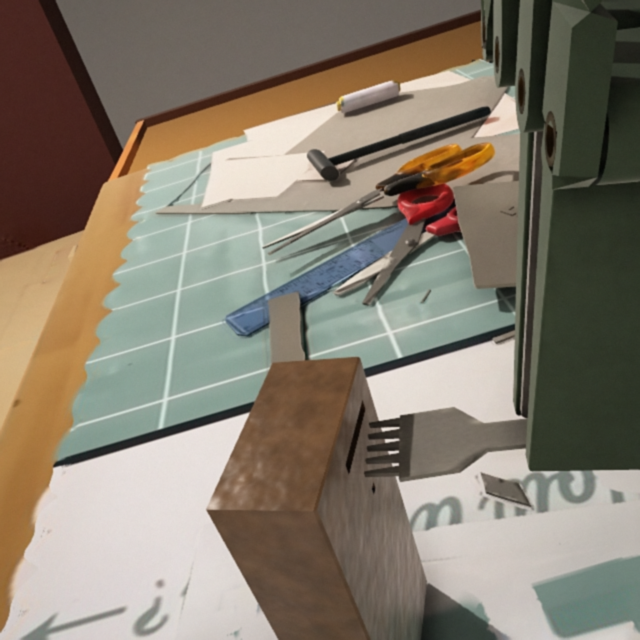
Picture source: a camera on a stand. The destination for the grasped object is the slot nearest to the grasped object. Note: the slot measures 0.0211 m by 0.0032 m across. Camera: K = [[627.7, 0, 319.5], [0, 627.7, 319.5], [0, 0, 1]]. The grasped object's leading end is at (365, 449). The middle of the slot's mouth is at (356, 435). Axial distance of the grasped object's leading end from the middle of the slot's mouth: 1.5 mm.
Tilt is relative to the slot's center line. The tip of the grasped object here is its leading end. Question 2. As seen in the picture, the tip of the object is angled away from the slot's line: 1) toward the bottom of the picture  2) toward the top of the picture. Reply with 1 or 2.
1
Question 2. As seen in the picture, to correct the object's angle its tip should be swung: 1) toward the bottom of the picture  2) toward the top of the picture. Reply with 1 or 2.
2
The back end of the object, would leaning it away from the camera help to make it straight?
No
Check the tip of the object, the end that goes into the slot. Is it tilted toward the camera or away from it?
Toward the camera
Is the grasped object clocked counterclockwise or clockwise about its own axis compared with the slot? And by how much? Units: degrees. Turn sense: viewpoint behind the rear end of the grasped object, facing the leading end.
Counterclockwise, 3 degrees
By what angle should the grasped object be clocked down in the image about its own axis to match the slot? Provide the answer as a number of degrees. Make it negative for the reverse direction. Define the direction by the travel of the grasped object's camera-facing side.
-3
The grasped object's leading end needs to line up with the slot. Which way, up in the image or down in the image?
Up
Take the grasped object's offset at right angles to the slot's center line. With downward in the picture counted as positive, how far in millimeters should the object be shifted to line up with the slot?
-3.2 mm
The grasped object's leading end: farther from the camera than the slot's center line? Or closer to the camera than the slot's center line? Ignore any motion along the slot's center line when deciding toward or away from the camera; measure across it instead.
Farther
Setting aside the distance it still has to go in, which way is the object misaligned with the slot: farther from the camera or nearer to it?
Farther
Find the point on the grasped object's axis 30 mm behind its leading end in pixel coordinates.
(497, 435)
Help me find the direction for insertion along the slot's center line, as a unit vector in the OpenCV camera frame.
[-0.94, 0.09, 0.34]
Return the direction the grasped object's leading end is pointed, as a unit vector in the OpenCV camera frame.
[-0.96, 0.15, 0.23]
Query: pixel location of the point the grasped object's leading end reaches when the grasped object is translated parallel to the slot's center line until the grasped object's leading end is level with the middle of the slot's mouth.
(359, 449)
